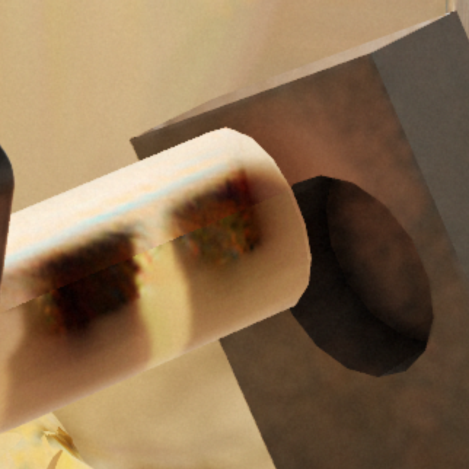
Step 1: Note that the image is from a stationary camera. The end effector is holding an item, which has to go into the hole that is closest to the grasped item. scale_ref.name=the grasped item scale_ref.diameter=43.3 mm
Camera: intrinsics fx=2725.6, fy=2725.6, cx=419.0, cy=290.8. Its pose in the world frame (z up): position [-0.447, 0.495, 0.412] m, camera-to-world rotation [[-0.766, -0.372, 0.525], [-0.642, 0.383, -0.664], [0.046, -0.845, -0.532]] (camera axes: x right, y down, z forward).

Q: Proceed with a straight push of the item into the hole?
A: Not yet. Swing the item's rear end 5 degrees toward the bottom of the picture and 12 degrees to the near side, pivoting on its leading end. Shift the item 22.3 mm toward the bottom of the picture and 9.8 mm to the near side. Then guide it straight in.
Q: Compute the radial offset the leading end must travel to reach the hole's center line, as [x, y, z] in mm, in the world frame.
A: [-22.3, 0.0, -9.8]
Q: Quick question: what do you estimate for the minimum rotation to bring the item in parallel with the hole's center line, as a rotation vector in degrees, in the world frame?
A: [5, 0, 12]
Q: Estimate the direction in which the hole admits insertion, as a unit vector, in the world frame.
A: [0.00, -1.00, 0.00]
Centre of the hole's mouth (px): (349, 277)
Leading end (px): (257, 216)
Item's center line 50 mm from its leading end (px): (70, 297)
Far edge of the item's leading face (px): (221, 239)
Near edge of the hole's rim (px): (414, 243)
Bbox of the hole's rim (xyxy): [269, 177, 433, 375]
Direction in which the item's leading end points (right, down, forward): [0.79, -0.37, 0.49]
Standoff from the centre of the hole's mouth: 7.0 mm
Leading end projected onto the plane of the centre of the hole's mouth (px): (278, 205)
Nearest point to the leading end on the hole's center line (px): (329, 289)
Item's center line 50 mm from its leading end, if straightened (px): (99, 301)
